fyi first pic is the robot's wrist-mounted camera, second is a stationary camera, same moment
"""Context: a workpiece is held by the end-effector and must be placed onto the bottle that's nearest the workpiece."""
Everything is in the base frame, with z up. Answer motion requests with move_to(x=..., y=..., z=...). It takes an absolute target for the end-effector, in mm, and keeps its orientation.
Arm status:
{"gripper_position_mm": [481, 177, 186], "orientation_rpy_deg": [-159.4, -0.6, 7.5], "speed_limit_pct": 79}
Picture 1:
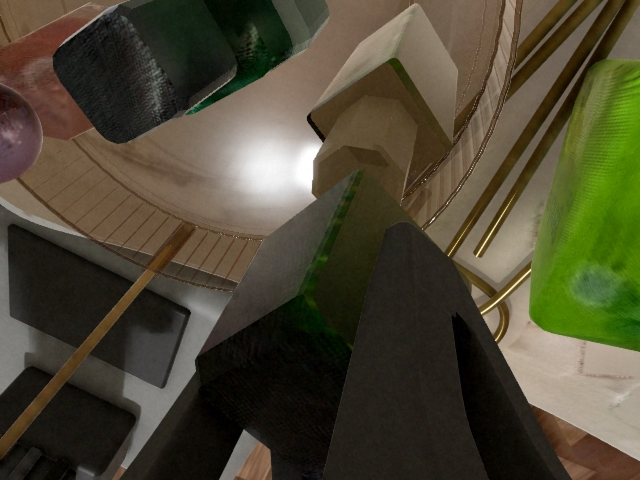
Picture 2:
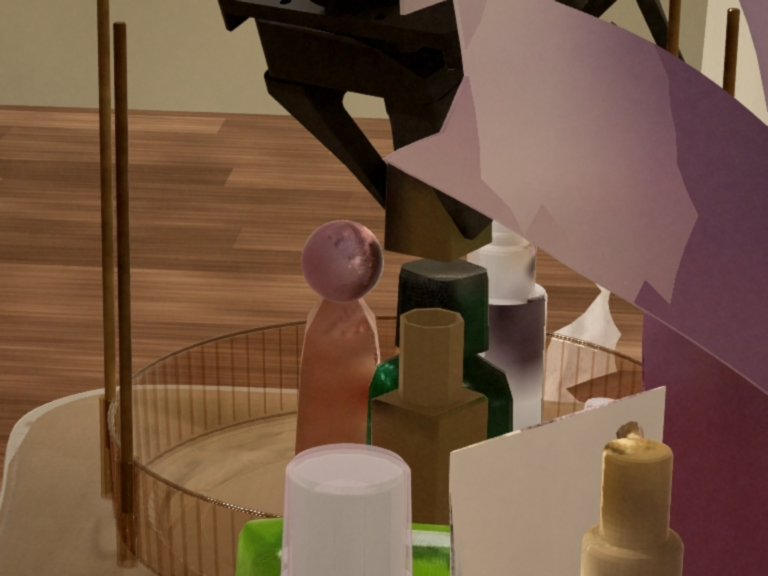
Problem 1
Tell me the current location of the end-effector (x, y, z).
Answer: [481, 177, 186]
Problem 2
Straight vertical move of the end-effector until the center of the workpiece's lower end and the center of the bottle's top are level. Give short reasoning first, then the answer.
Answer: Now at [481, 177, 186]
Move by [0, 0, -29]
x: 481 + 0 = 481
y: 177 + 0 = 177
z: 186 - 29 = 157
So: move_to(x=481, y=177, z=157)
